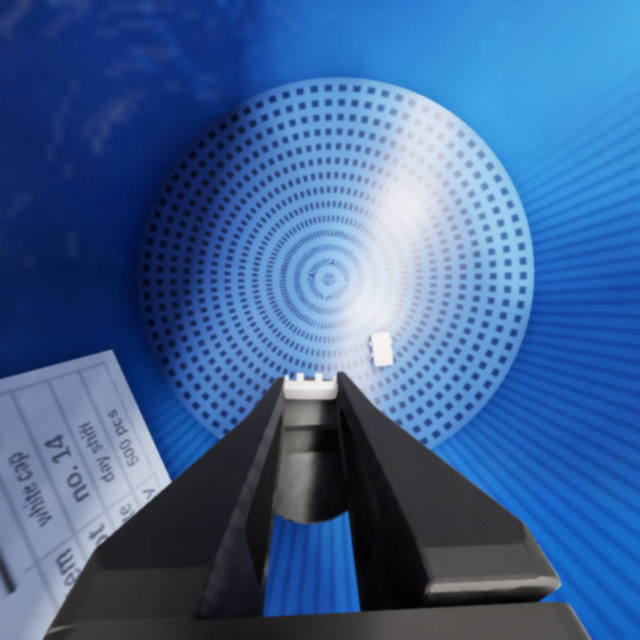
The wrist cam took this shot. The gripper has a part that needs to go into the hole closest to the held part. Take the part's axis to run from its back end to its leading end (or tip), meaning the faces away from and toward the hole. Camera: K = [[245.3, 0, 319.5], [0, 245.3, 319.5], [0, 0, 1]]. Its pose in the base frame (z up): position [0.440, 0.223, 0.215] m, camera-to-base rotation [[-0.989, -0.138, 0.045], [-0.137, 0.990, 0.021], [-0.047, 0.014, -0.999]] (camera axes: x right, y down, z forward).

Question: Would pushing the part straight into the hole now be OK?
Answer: Not yet. Twist the part 3° counterclockwise, as seen from its back end. Shift the part 19.5 mm towards the camera. Then push it straight in.
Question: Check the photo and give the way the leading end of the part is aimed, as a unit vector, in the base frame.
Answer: [-0.01, 0.62, -0.79]
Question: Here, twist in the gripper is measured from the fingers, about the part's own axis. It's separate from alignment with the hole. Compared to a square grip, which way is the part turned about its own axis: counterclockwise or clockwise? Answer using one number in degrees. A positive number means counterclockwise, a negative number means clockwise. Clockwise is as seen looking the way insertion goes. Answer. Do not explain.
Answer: -1
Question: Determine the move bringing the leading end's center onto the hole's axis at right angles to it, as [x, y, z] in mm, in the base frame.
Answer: [-3.2, 14.9, 12.2]
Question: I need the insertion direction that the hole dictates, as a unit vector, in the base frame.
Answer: [0.00, 0.63, -0.77]
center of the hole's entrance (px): [310, 438]
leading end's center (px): [310, 393]
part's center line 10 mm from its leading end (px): [310, 385]
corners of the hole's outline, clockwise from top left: [278, 426], [341, 423], [344, 450], [277, 454]
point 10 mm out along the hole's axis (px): [311, 432]
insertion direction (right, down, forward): [-0.05, 0.62, 0.79]
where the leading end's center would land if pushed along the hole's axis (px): [310, 394]
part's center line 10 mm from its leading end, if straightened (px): [310, 384]
